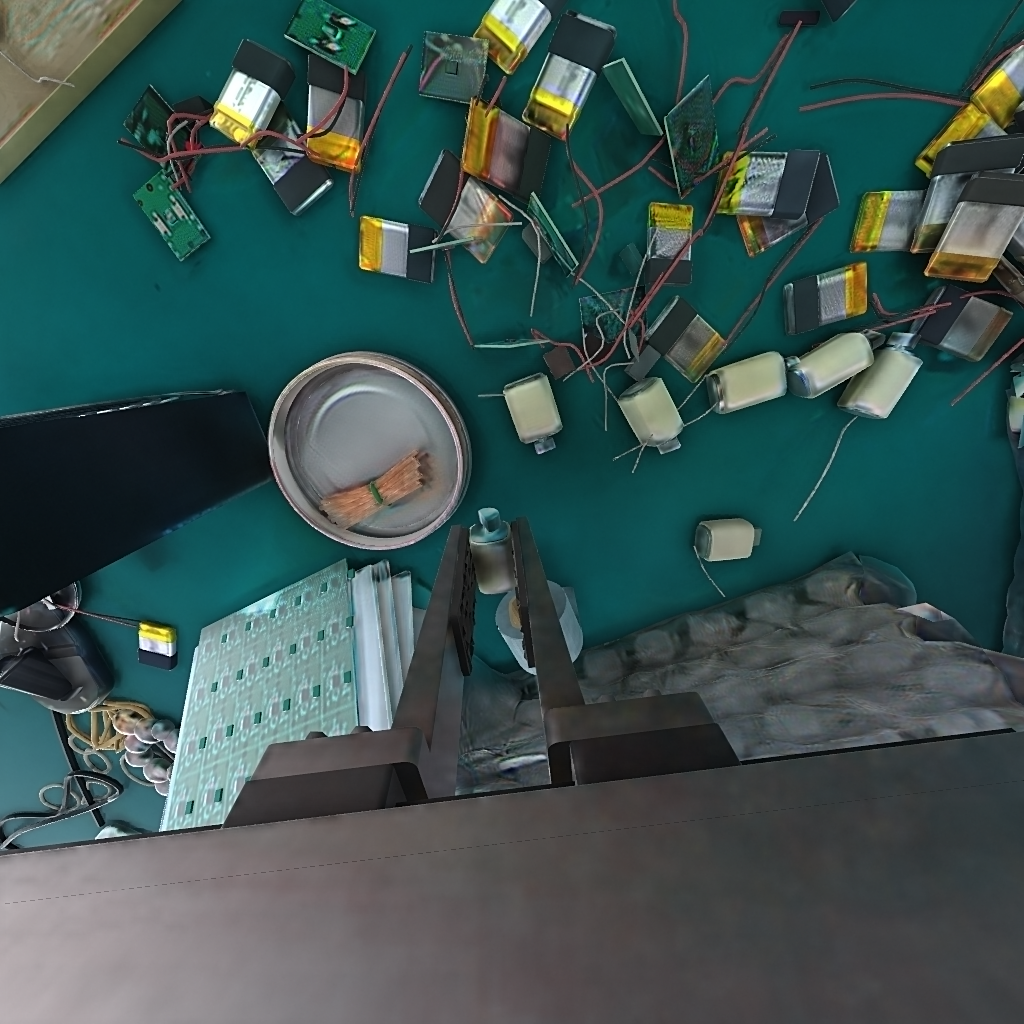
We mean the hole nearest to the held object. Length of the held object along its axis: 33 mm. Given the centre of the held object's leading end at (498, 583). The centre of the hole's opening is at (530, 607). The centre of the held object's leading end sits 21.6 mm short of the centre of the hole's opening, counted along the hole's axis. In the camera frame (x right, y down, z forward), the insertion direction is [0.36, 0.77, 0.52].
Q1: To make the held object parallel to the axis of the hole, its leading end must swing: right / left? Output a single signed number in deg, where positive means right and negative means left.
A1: 15

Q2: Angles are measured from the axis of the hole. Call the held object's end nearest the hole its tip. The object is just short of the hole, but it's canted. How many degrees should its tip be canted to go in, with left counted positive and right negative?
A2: -15°

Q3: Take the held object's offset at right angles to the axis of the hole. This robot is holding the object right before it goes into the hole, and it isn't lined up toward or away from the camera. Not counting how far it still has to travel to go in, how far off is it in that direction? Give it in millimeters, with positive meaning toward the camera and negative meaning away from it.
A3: +1.8 mm

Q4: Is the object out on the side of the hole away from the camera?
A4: No
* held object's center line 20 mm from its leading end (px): (491, 542)
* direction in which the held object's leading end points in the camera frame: [0.11, 0.85, 0.52]
